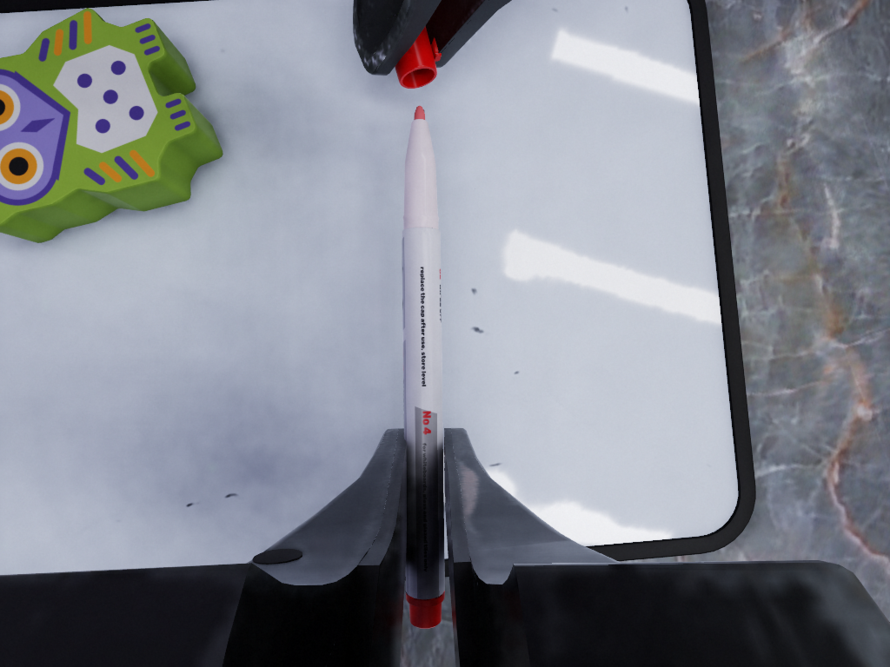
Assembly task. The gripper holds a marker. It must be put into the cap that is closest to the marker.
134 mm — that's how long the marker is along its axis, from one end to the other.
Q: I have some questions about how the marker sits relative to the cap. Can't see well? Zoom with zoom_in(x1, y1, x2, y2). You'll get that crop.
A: zoom_in(330, 30, 510, 210)
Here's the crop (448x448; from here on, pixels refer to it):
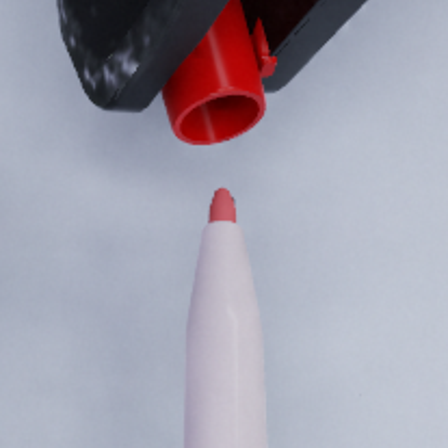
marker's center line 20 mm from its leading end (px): (225, 379)
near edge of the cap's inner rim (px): (214, 98)
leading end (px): (222, 189)

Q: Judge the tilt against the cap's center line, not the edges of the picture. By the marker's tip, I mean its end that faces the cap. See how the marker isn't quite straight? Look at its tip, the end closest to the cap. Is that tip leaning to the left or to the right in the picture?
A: Right

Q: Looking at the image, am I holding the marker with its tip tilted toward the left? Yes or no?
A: No
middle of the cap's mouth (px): (219, 118)
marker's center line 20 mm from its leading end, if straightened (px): (272, 372)

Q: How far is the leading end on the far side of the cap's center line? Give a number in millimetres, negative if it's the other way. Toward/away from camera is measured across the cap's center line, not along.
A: -2.9

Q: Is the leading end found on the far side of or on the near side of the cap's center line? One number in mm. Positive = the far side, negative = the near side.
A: -2.9
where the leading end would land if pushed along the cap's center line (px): (201, 110)
